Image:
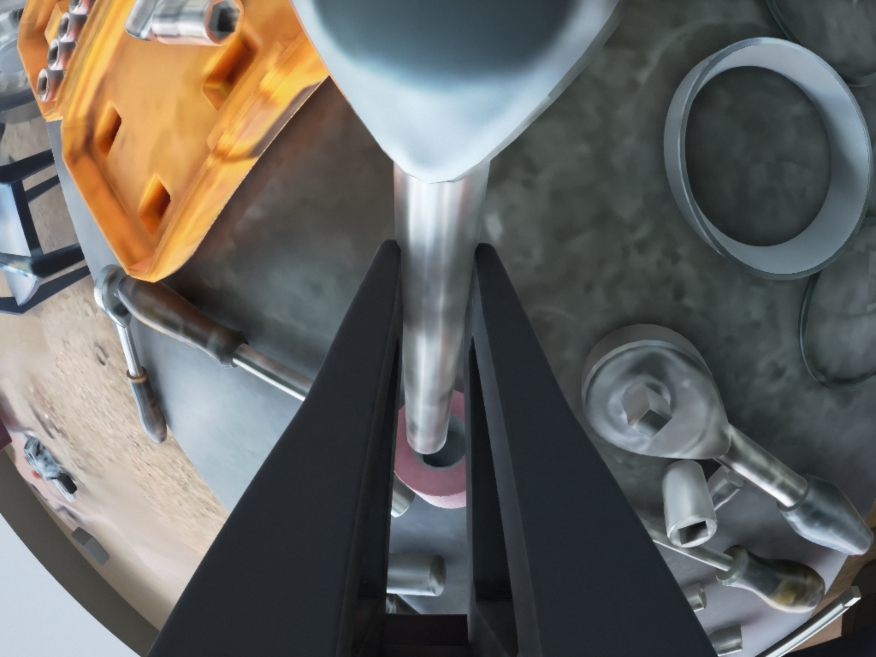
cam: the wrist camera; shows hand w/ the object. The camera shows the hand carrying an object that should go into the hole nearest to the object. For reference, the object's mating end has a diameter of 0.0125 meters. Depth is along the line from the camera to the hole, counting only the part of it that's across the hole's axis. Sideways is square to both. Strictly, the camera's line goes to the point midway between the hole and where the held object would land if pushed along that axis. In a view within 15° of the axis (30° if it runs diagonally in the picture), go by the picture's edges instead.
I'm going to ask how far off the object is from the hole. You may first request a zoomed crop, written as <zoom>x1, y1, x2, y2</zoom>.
<zoom>380, 380, 500, 500</zoom>
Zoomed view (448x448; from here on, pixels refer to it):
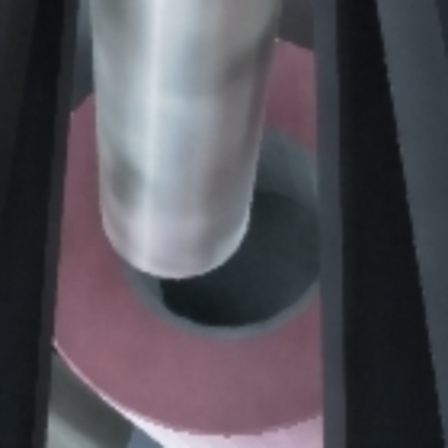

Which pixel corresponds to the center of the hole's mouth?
(228, 228)

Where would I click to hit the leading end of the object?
(174, 217)

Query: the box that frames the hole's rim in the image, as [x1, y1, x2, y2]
[128, 132, 330, 326]

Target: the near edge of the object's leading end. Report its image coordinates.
(206, 278)

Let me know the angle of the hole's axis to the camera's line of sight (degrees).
17 degrees

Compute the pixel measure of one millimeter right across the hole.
11.3

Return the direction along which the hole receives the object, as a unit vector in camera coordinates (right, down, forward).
[0.12, 0.51, 0.85]

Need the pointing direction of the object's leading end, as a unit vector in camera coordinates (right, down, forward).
[-0.05, 0.62, 0.79]

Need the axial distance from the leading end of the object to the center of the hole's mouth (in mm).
4 mm

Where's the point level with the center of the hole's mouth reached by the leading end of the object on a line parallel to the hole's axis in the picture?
(181, 228)

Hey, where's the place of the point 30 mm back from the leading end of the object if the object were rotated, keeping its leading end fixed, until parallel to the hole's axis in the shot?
(110, 100)

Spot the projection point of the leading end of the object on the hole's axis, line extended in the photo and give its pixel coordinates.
(223, 216)

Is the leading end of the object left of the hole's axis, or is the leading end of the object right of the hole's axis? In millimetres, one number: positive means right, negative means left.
-4

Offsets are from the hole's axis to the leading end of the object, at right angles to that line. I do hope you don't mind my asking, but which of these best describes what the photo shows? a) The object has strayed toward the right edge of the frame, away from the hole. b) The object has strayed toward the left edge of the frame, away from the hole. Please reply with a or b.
b

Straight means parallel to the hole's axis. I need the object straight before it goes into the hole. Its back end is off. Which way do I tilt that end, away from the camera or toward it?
Toward the camera.

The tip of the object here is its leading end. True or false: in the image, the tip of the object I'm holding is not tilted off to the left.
False

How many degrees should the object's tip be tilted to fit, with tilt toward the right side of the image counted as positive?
12°

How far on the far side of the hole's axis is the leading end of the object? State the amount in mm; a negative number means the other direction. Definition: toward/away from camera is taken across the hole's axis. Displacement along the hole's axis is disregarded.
+2

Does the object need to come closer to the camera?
Yes.
